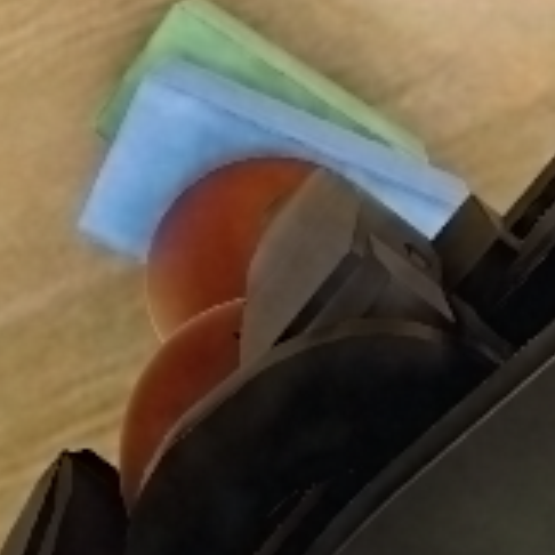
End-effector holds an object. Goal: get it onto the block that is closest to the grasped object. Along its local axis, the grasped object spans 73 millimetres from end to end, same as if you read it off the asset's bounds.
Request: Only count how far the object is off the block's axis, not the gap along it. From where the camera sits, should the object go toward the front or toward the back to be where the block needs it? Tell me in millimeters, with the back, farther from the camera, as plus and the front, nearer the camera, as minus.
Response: -6.2 mm
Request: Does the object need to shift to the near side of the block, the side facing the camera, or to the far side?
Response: near
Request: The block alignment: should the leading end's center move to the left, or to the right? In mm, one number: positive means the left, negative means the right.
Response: 1.7
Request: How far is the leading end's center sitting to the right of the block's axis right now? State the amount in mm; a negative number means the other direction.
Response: 1.7
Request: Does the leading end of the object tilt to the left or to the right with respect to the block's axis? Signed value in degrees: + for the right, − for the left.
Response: -4
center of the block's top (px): (274,227)
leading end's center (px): (273,278)
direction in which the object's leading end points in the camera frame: [0.03, -0.12, 0.99]
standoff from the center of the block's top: 6.1 mm
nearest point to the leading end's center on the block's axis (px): (271,238)
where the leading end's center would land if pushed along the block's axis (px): (276,267)
